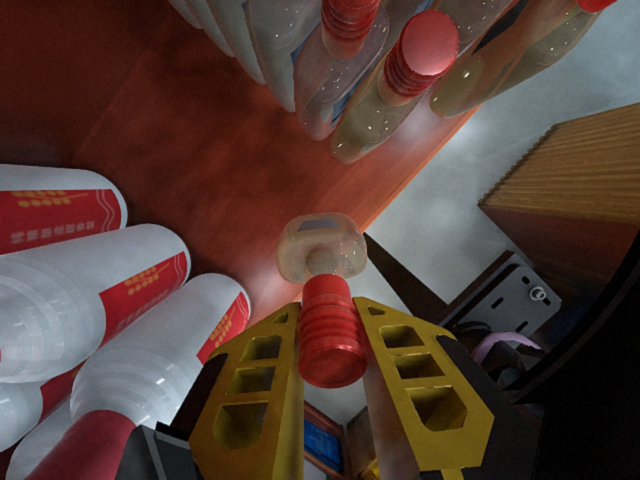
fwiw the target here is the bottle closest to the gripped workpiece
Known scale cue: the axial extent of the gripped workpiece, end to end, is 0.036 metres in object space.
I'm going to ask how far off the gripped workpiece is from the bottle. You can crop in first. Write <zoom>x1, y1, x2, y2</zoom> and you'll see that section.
<zoom>210, 240, 400, 430</zoom>
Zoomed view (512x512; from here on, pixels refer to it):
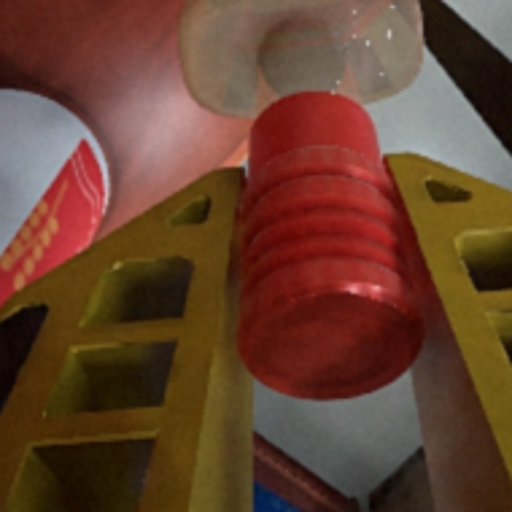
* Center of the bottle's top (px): x=309, y=114
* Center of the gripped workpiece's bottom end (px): x=312, y=139
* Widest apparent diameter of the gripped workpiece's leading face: 127 px
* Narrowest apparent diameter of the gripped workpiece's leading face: 97 px
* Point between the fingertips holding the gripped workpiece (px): x=315, y=180
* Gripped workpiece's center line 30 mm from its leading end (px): x=327, y=301
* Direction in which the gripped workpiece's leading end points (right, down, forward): [-0.04, -0.50, 0.87]
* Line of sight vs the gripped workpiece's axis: 42 degrees
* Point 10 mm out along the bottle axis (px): x=311, y=137
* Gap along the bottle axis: 0.63 cm
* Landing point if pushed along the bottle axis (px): x=310, y=124
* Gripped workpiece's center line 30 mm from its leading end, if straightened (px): x=324, y=241
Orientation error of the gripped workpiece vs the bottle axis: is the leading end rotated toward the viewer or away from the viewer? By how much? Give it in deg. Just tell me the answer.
Toward, 18 degrees
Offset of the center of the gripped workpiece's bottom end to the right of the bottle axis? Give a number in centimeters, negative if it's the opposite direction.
0.01
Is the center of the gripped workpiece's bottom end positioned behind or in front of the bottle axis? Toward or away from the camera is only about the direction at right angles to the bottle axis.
Behind
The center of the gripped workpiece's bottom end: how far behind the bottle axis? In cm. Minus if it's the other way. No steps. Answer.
0.19
